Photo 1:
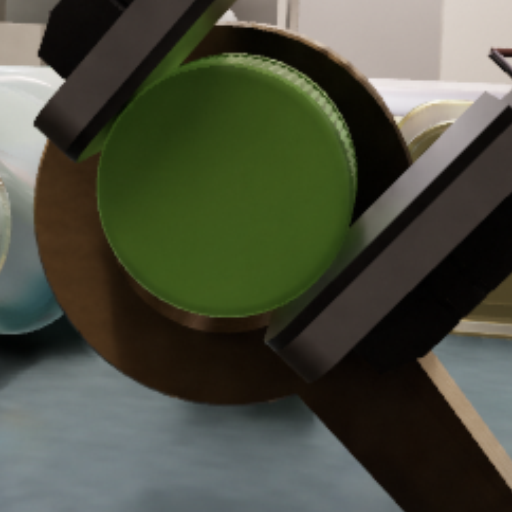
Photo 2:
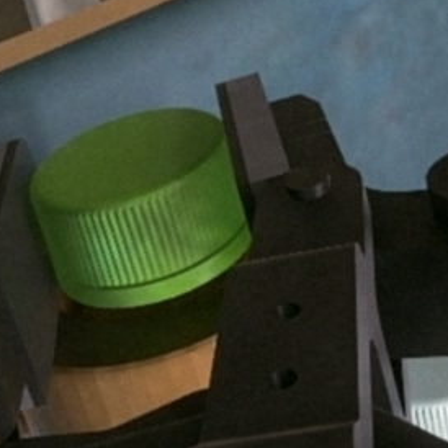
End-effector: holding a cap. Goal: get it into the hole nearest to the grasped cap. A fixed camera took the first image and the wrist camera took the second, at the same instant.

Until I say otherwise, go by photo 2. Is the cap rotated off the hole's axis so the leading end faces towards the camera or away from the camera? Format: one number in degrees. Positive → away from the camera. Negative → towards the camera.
-1
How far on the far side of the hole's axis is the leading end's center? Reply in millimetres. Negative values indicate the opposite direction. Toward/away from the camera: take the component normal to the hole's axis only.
-6.7
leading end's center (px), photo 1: (235, 173)
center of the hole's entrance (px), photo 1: (221, 217)
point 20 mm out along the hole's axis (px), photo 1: (202, 245)
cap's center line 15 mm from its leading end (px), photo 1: (222, 191)
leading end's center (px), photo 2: (158, 246)
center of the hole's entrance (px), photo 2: (150, 260)
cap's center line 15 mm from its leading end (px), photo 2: (128, 157)
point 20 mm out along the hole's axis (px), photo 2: (113, 147)
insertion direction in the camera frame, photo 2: [0.25, 0.90, 0.35]
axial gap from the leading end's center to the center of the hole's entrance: 5.6 mm
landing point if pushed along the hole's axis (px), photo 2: (168, 278)
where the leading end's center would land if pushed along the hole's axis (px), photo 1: (239, 168)
